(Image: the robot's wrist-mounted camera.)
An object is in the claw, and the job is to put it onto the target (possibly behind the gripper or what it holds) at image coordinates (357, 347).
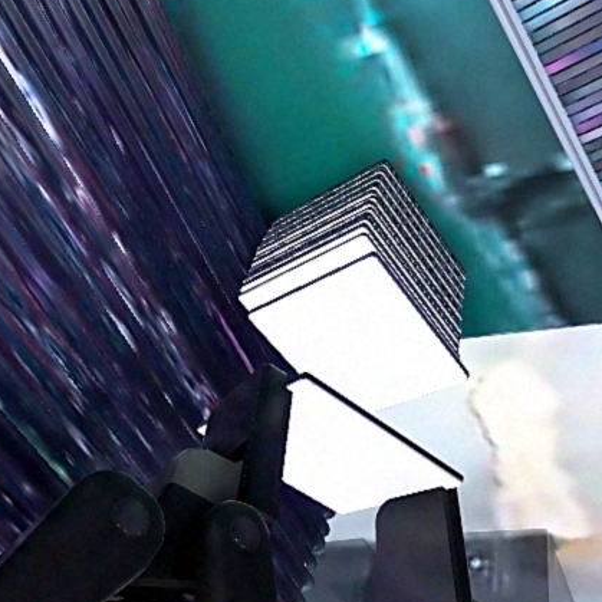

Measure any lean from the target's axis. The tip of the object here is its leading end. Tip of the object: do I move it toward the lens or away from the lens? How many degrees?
Away from the lens, 12°
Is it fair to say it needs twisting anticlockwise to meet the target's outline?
No
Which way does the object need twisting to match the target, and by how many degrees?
Clockwise, 10°
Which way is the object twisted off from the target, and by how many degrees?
Counterclockwise, 10°
